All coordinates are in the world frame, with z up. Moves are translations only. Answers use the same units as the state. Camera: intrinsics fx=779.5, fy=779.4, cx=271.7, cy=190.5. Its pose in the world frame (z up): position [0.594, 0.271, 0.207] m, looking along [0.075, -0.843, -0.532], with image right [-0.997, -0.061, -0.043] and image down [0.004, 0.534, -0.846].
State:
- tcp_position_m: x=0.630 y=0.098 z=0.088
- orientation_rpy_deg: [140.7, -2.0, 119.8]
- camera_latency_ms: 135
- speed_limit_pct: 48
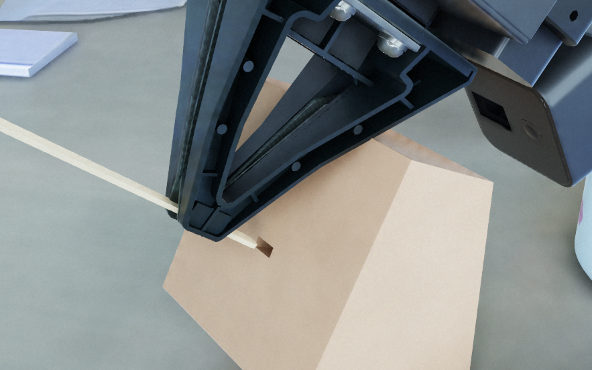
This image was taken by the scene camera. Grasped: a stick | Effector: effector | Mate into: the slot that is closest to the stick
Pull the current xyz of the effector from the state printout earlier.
x=0.630 y=0.098 z=0.088

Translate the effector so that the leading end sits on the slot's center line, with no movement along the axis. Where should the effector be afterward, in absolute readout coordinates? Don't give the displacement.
x=0.632 y=0.097 z=0.087

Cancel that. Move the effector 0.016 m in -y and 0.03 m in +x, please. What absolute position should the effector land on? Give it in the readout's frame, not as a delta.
x=0.660 y=0.082 z=0.088
